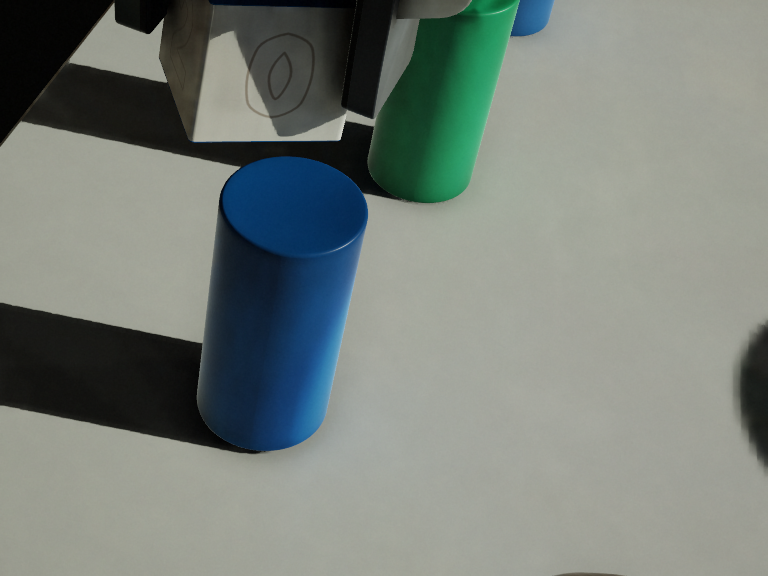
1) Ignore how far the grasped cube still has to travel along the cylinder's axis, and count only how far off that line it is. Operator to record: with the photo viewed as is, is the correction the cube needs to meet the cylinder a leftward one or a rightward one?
Rightward
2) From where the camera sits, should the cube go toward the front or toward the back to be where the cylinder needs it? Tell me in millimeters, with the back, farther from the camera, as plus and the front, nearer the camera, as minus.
-12 mm
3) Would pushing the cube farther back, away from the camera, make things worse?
Yes
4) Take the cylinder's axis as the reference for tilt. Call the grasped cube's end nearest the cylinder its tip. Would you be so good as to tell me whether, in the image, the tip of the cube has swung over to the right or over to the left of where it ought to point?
It has swung 2.7° over to the left.
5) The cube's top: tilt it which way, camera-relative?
Toward the camera.
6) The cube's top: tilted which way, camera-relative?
Away from the camera.
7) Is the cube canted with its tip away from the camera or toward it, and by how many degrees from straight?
Tip toward the camera, 4.5°
